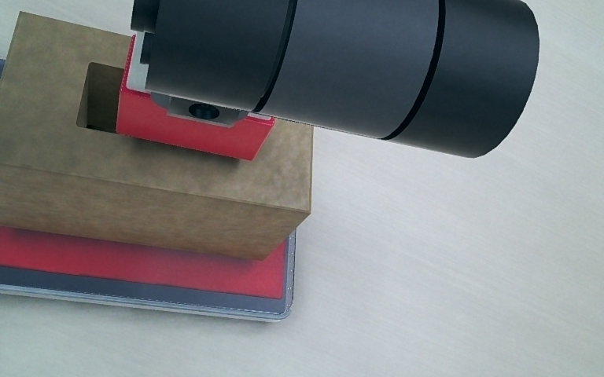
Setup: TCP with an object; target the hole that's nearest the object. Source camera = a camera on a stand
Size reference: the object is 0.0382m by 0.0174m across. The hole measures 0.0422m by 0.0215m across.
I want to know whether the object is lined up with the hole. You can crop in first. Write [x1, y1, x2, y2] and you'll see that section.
[0, 0, 330, 330]
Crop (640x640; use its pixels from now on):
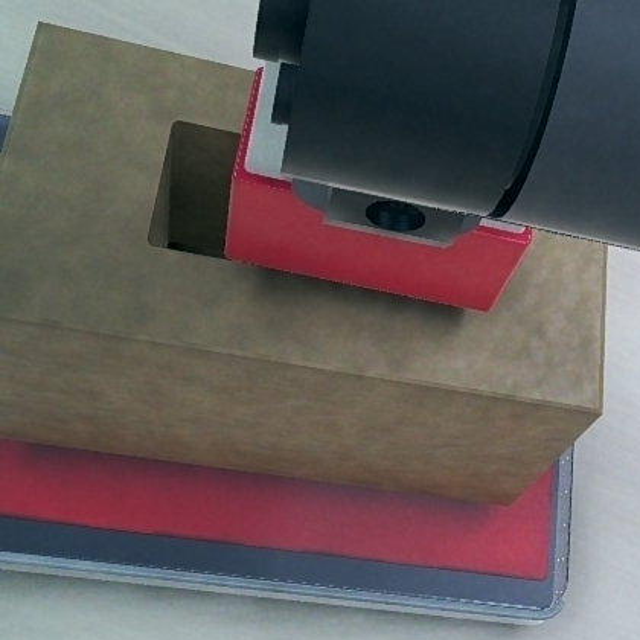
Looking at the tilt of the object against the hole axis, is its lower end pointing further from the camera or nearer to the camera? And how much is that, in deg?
Further, 1°
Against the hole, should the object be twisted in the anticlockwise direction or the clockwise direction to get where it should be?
anticlockwise
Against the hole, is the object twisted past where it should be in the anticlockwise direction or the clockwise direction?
clockwise
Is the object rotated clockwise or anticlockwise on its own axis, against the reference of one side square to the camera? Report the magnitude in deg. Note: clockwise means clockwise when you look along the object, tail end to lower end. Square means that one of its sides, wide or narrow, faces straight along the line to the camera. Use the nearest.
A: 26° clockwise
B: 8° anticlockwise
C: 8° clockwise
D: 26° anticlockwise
B
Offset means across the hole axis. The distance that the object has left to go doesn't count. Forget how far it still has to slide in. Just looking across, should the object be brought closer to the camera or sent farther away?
farther away
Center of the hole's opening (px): (307, 209)
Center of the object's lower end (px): (369, 234)
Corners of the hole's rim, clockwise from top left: (173, 119), (451, 178), (439, 299), (145, 244)
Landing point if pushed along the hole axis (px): (363, 253)
